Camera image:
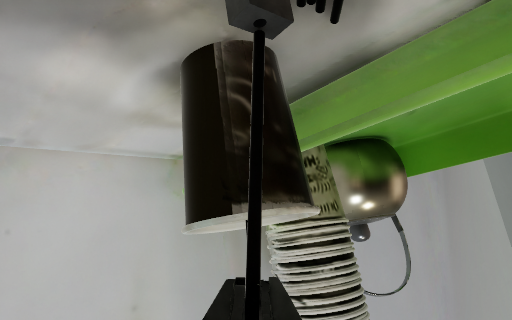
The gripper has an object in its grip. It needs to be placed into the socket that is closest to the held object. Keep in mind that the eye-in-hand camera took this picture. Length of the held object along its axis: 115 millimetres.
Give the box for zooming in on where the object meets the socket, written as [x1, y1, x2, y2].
[190, 0, 310, 120]
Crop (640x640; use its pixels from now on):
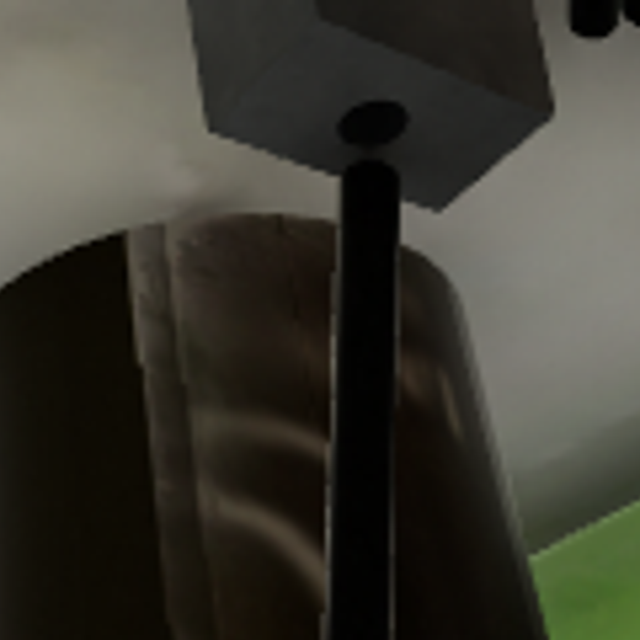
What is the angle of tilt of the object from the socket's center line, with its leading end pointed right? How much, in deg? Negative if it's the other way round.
9
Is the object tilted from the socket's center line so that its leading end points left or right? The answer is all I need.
Right
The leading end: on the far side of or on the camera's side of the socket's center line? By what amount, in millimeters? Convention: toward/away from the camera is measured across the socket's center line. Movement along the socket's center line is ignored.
3 mm to the far side
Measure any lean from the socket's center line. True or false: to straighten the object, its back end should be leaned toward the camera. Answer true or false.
false
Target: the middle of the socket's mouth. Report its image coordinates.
(373, 124)
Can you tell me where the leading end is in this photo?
(369, 181)
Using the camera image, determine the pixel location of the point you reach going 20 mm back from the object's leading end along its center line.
(362, 440)
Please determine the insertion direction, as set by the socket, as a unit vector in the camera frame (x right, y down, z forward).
[-0.15, -0.96, 0.24]
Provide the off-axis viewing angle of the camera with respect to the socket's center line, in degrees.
54
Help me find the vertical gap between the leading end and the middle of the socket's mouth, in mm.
2
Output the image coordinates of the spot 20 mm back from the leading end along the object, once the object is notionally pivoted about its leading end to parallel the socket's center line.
(415, 446)
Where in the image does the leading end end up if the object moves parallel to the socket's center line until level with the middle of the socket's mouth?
(364, 151)
